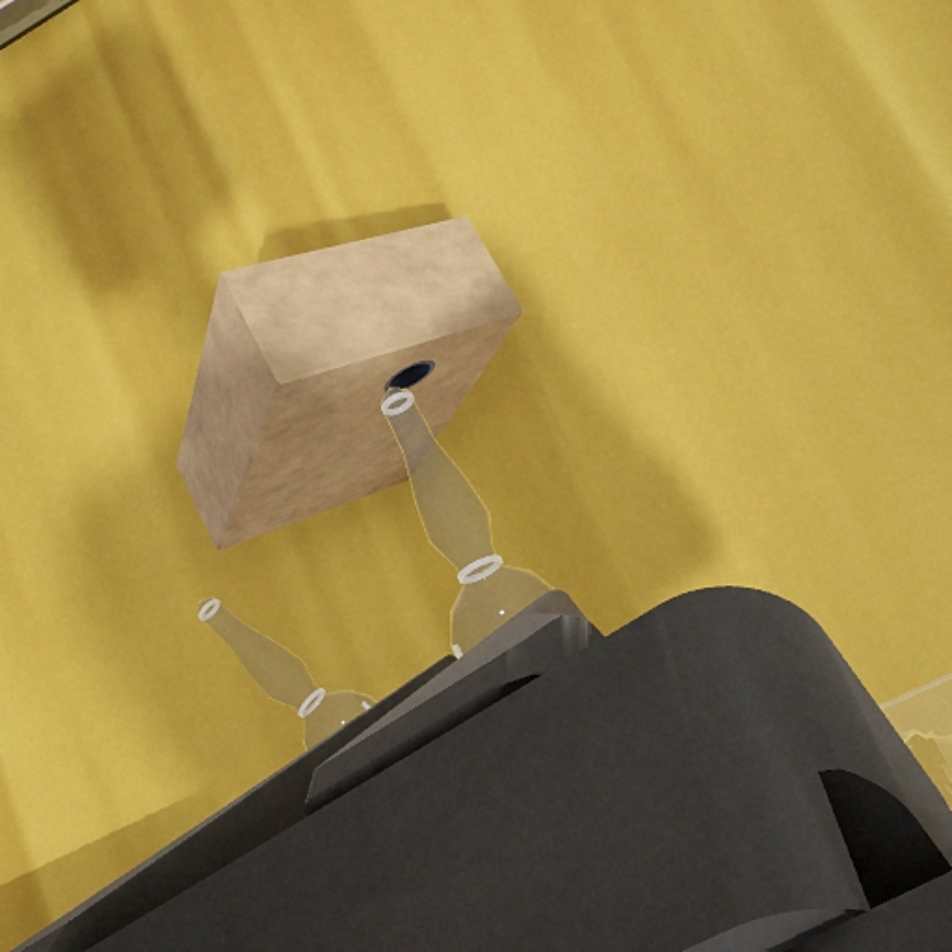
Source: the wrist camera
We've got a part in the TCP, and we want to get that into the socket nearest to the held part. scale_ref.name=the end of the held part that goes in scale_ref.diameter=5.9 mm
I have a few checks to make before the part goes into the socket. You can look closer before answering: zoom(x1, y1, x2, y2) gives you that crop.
zoom(310, 330, 570, 590)
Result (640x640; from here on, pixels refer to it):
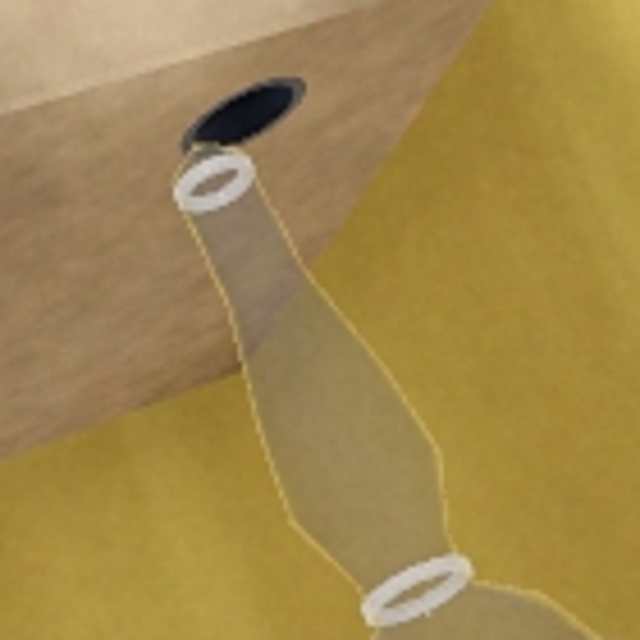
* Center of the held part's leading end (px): (195, 144)
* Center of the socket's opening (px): (243, 117)
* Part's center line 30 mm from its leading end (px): (402, 560)
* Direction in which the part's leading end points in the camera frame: [-0.43, -0.82, 0.38]
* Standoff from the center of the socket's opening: 1 mm
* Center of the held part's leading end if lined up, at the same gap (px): (252, 132)
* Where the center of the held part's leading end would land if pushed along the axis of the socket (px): (186, 129)
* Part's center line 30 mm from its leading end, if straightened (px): (427, 567)
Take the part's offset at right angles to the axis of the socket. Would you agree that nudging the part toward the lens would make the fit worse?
Yes
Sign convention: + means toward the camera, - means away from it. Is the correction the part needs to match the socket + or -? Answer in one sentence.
The correction is -.
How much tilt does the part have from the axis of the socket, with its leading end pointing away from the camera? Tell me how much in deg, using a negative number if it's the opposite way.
8
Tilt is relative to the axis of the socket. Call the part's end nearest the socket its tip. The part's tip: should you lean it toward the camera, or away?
toward
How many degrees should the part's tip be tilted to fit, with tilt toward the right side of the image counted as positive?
-2°
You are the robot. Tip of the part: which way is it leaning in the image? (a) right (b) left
a
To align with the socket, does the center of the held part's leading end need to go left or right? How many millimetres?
Right, 3 mm
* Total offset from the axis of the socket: 5 mm
